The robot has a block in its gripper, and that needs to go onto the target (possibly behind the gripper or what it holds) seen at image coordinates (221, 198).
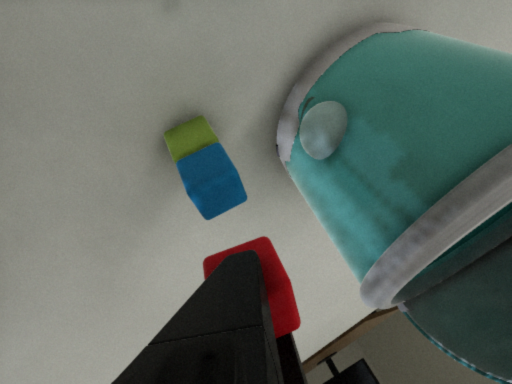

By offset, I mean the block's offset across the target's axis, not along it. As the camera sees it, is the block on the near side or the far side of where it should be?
the near side

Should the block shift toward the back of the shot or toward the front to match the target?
Toward the back

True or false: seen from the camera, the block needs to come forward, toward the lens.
False

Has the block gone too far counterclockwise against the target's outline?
No

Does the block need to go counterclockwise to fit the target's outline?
Yes

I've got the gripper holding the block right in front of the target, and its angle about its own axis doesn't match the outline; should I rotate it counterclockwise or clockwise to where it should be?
Rotate it 6° counterclockwise.

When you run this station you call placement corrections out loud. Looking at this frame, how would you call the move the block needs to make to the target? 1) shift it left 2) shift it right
2

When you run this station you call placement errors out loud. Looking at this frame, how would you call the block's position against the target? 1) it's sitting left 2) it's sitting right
1

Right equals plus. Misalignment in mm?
-5 mm

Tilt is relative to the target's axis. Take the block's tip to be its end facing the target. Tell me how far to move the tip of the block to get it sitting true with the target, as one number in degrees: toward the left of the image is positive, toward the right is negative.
5°

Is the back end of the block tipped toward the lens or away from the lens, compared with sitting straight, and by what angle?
Toward the lens, 21°
